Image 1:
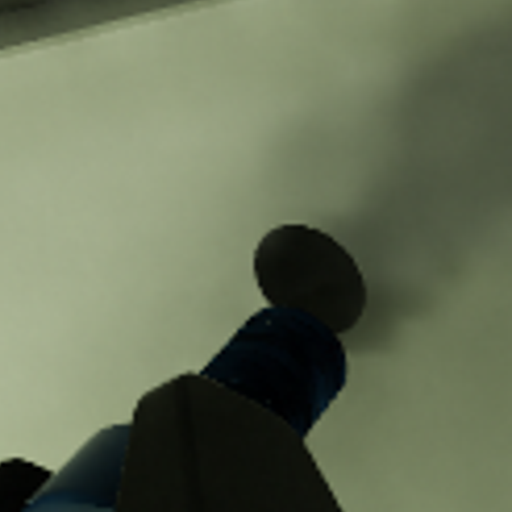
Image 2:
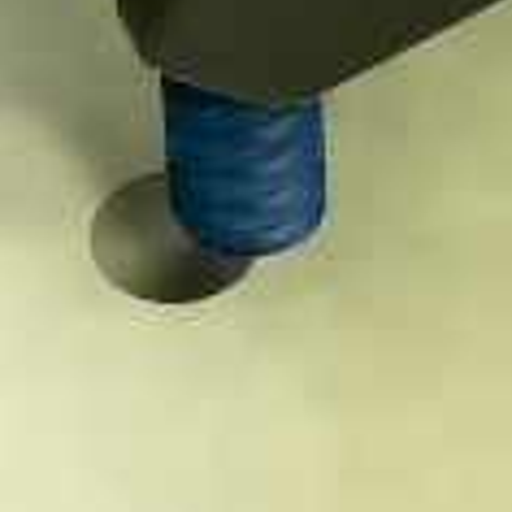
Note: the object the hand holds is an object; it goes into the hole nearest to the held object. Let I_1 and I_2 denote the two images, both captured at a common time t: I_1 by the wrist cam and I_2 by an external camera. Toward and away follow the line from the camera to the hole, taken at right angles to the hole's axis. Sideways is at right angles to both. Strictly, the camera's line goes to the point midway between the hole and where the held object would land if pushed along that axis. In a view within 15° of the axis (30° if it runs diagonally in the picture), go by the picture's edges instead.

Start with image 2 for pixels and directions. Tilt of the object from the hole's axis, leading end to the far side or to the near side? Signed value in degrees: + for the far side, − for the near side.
-4
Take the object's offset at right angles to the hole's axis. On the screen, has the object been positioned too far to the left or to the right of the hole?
It has been positioned too far to the right.
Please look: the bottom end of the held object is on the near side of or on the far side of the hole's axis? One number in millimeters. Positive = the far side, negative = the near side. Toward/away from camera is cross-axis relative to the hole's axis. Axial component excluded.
-1
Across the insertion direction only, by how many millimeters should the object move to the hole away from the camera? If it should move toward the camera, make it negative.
+1 mm
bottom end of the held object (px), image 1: (295, 352)
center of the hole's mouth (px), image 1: (308, 280)
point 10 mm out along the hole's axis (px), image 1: (242, 351)
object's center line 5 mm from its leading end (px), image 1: (266, 387)
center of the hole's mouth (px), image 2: (173, 235)
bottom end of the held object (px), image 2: (248, 204)
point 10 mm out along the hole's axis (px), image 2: (170, 115)
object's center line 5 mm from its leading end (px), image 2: (244, 138)
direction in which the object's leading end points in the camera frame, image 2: [0.10, 0.65, 0.75]
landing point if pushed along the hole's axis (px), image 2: (248, 245)
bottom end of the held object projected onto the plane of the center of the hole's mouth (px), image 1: (317, 328)
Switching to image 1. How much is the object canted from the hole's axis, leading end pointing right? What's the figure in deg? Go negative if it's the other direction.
-1
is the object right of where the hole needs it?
yes
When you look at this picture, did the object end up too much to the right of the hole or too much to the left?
right
